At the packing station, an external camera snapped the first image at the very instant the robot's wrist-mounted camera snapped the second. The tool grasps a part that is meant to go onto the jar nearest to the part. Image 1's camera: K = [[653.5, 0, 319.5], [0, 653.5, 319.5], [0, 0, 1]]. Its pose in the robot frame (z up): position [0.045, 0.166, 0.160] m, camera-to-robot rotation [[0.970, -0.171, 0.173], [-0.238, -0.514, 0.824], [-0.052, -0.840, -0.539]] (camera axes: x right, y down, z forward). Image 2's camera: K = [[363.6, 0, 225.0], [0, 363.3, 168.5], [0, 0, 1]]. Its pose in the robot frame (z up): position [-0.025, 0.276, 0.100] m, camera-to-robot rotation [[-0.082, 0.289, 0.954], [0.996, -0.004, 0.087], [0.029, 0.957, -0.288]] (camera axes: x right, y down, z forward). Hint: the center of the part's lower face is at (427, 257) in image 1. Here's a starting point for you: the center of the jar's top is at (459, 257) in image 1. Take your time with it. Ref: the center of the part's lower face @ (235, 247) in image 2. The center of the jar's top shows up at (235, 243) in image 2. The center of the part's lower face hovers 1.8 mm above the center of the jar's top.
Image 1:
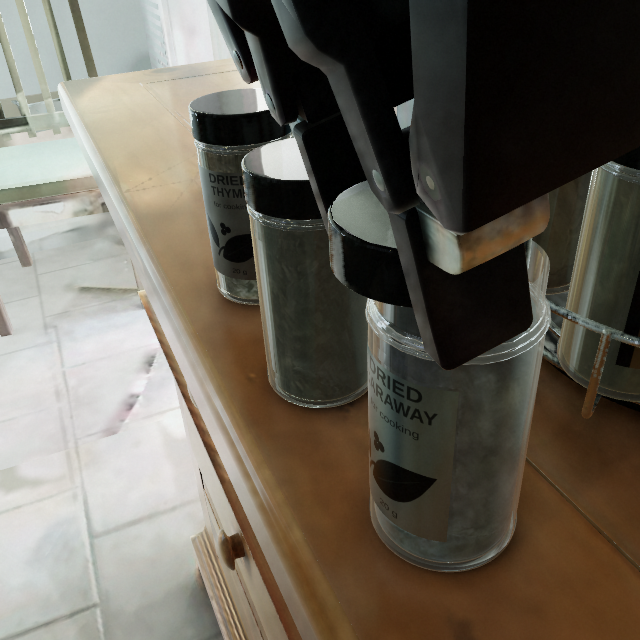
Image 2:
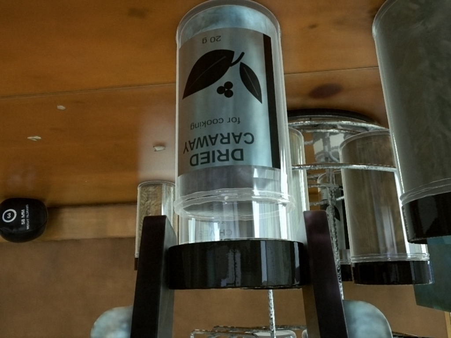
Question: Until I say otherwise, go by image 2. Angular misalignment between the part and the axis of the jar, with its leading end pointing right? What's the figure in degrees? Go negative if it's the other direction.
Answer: 0.0

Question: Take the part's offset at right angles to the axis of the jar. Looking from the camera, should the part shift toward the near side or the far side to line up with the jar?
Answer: Far side

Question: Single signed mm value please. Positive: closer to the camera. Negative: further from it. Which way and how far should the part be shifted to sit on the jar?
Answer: -8

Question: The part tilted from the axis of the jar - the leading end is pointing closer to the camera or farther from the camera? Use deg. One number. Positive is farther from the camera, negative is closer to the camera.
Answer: 0.5

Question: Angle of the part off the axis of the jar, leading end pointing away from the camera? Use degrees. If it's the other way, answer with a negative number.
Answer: 0.5

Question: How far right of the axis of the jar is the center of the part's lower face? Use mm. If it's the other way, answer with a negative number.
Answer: 0
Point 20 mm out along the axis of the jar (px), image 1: (465, 174)
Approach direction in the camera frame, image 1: [0.05, 0.84, 0.54]
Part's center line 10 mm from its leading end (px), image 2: (237, 278)
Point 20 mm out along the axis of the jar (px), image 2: (238, 304)
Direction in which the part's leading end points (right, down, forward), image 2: [-0.03, -0.95, 0.30]
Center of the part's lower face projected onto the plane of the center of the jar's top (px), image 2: (235, 241)
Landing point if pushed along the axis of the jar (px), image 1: (426, 264)
